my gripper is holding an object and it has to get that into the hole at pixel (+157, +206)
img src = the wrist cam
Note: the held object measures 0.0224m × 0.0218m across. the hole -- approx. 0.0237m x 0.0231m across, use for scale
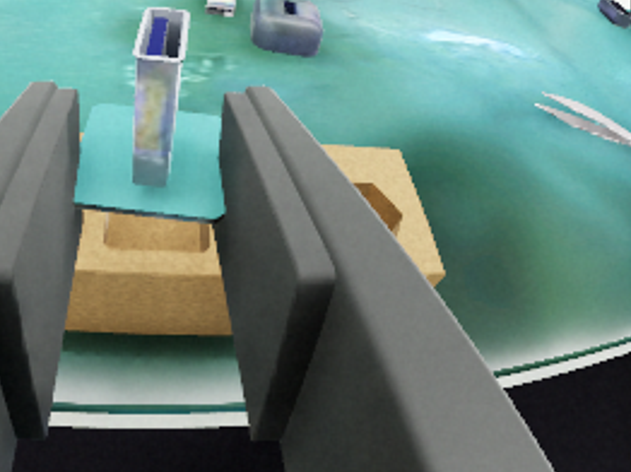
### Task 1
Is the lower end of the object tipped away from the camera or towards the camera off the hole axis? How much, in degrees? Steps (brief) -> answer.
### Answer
If it were straight, the object would be seen about 43° from end-on
It's seen about 47° from end-on
Its back end leans 47 - 43 = 4° away from the camera, so its lower end points towards the camera
=> Towards, 4 deg
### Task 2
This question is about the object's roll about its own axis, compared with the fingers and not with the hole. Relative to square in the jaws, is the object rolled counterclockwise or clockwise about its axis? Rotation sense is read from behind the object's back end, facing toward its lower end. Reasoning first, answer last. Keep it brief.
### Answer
Across its lower end, its midline runs from (80, 158) to (222, 174)
Square in the fingers, that would run from (78, 164) to (222, 169)
So it's rolled about 6° clockwise
=> Clockwise
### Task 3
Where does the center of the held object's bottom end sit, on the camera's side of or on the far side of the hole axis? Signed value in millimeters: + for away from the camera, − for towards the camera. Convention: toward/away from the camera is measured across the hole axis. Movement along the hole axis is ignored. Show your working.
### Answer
Lower end at (151, 166), hole at (157, 206)
Gap along the axis ≈ 34.1 mm
Pushed straight in, it lands at (142, 279)
Its miss has a component of 73.8 px towards the camera
Scale that way ≈ 3.85 px/mm
Offset = 73.8 / 3.85 = 19.2 mm
=> -19.2
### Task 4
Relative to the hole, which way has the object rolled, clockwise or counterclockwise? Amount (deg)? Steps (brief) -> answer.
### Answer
Across its lower end, its midline runs from (80, 158) to (222, 174)
Matched to the hole, that would run from (79, 163) to (222, 169)
So it's rolled about 6° clockwise
=> Clockwise, 6 deg
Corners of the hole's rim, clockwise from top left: (109, 166), (205, 170), (211, 252), (102, 248)
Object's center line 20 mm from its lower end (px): (159, 51)
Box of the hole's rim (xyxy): [102, 166, 211, 252]
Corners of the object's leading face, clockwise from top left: (94, 114), (223, 128), (222, 231), (63, 213)
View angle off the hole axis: 38 deg
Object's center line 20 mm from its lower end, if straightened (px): (159, 57)
